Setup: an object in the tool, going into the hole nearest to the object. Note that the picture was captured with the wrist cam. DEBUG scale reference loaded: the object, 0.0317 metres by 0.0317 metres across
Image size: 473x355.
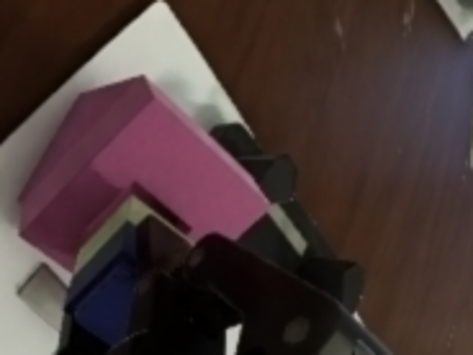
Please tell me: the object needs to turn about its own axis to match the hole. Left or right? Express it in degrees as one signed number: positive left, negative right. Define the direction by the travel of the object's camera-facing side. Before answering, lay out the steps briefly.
Across its leading end, its midline runs from [104, 222] to [168, 271]
Matched to the hole, that would run from [107, 220] to [166, 272]
So it's rolled about 4° left
So: -4
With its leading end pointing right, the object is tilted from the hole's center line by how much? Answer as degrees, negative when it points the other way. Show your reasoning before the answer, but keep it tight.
Leading end at [137, 247]
30 mm back along its center line: [131, 292]
If it were straight, that would be at [147, 294]
The difference has a component of 15.6 px left
At about 2.98 px/mm, that's 15.6 / 2.98 = 5.2 mm
Its tail end leans asin(5.2 / 30) = 10° that way, so its leading end points right
So: 10
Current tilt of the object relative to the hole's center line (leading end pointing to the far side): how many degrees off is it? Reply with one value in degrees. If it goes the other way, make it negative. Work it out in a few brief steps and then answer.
Leading end at [137, 247]
30 mm back along its center line: [131, 292]
If it were straight, that would be at [147, 294]
The difference has a component of 4.1 px to the near side
At about 2.37 px/mm, that's 4.1 / 2.37 = 1.7 mm
Its tail end leans asin(1.7 / 30) = 3° that way, so its leading end points to the far side
So: 3
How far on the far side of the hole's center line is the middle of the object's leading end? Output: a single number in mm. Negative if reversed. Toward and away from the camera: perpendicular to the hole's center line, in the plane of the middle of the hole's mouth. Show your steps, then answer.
Leading end at [137, 247], hole at [135, 233]
Gap along the axis ≈ 10.2 mm
Pushed straight in, it lands at [134, 233]
Its miss has a component of 0.4 px to the far side
Scale that way ≈ 2.17 px/mm
Offset = 0.4 / 2.17 = 0.2 mm
So: 0.2
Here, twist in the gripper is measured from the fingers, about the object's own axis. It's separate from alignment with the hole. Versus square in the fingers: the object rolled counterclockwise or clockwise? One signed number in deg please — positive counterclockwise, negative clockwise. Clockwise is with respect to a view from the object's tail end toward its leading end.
3
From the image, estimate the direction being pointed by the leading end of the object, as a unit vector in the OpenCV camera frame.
[0.06, -0.49, 0.87]
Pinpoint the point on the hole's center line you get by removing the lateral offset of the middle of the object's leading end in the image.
[138, 246]
